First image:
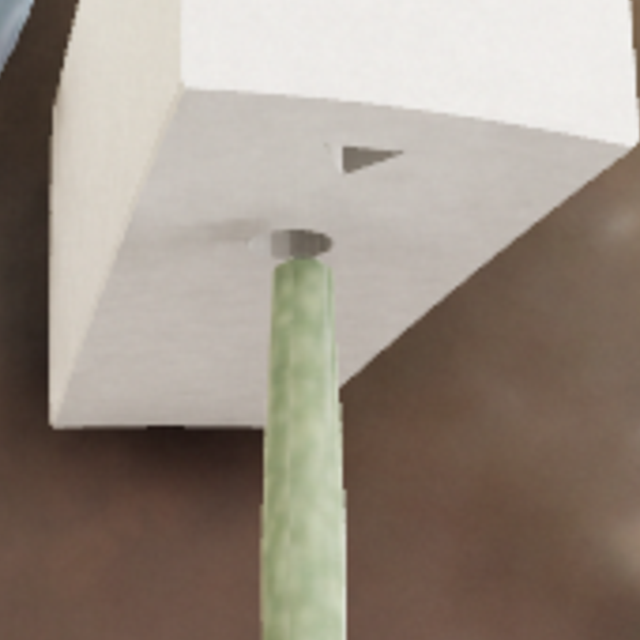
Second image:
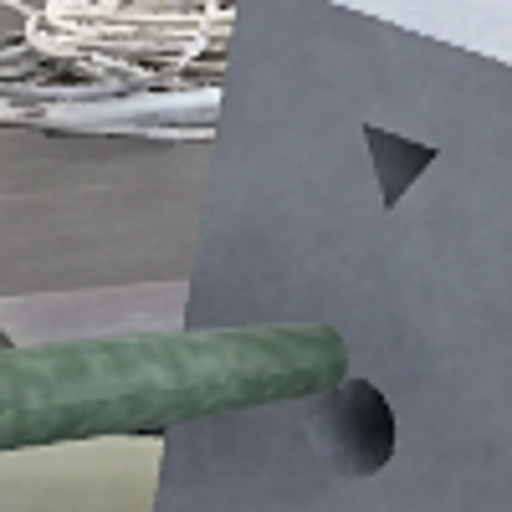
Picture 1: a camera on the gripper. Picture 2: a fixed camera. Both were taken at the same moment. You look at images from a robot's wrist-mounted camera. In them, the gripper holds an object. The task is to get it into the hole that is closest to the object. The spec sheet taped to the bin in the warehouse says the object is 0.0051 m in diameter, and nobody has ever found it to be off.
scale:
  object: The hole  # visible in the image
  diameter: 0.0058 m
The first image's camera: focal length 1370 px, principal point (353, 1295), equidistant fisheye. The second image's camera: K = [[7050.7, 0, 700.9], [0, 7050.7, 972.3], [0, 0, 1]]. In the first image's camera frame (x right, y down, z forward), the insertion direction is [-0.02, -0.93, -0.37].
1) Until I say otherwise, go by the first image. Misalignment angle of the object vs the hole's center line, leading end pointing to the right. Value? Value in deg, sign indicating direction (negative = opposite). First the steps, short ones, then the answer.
Leading end at (302, 260)
20 mm back along its center line: (303, 529)
If it were straight, that would be at (307, 539)
The difference has a component of 4.2 px to the left
At about 15.86 px/mm, that's 4.2 / 15.86 = 0.3 mm
Its tail end leans asin(0.3 / 20) = 1° that way, so its leading end points to the right
Final answer: +1
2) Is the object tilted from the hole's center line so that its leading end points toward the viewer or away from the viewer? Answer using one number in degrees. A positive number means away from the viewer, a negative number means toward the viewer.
+8
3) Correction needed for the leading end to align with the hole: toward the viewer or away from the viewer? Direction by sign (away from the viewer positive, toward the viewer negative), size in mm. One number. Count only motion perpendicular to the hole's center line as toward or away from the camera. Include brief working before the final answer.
The first image: leading end at (302, 260), hole at (290, 244)
The second image: leading end at (327, 357), hole at (349, 426)
Let g be the gap along the axis, d the offset away from the first image's camera, and s the offset to the right in the first image
s ≈ 0.8 mm
In the first image it looks 1.2 mm out along the axis: 0.93 g + 0.38 d = 1.2
In the second image it looks -4.0 mm across the axis (down is positive): 0.93 d + 0.38 s = -4.0
Solving: g = 3.2 mm, d = -4.6 mm
Final answer: +4.6
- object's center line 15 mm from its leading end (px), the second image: (174, 377)
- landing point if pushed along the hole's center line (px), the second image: (357, 345)
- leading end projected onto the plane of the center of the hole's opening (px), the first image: (302, 220)
